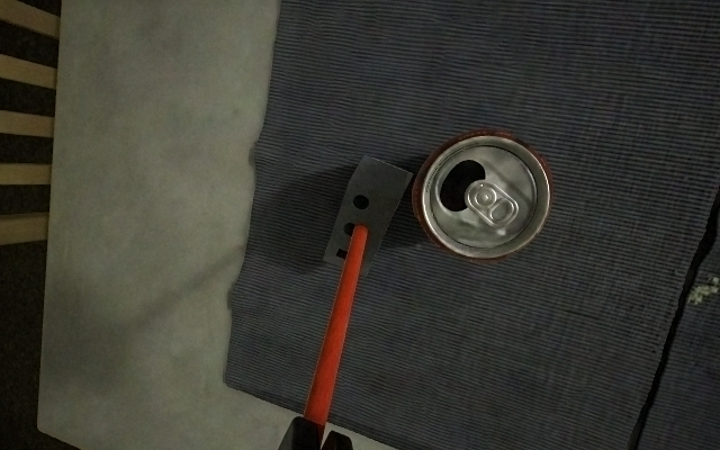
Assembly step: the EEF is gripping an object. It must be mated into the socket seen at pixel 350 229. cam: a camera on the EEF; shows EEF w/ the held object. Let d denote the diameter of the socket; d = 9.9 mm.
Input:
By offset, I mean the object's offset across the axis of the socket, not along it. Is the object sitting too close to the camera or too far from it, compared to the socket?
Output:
Too close
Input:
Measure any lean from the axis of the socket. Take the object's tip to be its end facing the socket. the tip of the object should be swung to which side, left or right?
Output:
right
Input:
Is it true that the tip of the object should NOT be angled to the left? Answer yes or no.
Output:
yes
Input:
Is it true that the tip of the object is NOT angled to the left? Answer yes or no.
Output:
no
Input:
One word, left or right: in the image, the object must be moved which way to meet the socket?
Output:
left
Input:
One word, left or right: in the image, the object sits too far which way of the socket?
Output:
right
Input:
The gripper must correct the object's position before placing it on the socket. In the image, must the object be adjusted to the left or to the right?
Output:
To the left
